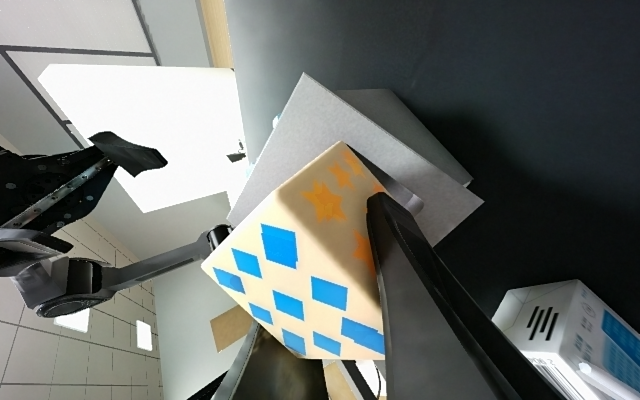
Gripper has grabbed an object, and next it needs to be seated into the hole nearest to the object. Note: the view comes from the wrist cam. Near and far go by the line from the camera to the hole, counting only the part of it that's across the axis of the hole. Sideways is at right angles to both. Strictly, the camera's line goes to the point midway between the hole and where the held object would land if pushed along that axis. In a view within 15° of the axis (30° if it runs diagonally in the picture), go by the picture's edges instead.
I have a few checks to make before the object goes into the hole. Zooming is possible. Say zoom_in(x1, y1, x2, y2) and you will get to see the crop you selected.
zoom_in(210, 120, 490, 400)
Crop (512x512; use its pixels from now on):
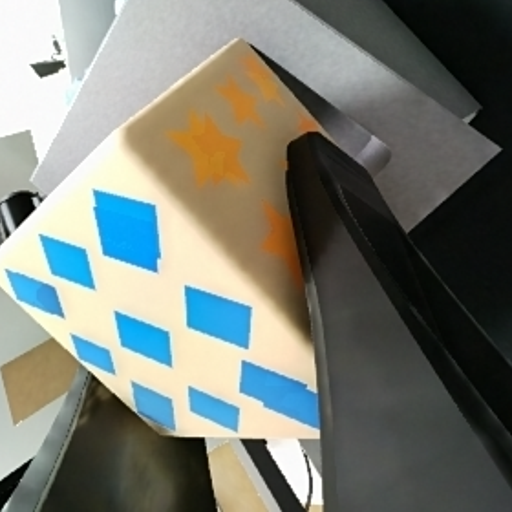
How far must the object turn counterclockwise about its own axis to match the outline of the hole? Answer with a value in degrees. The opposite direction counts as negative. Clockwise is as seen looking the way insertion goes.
13
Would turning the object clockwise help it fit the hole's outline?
No.
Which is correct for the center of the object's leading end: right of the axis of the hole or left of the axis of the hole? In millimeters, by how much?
4.5 mm left
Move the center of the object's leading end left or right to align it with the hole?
right
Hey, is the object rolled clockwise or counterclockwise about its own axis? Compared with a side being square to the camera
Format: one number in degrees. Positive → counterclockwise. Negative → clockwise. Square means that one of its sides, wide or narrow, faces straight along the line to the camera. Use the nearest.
-23
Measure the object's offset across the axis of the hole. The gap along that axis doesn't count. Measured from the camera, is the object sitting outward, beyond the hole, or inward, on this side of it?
Inward
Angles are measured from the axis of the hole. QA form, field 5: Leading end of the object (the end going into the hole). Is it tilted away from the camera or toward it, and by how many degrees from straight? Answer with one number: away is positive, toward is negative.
-16°
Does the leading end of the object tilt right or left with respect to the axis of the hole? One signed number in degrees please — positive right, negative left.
1
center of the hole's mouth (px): (255, 166)
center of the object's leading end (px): (238, 168)
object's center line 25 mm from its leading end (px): (210, 220)
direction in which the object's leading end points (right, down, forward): [0.37, -0.46, 0.81]
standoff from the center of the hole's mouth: 11.8 mm
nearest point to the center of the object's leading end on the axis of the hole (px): (250, 177)
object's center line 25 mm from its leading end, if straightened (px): (222, 199)
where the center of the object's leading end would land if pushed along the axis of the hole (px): (244, 157)
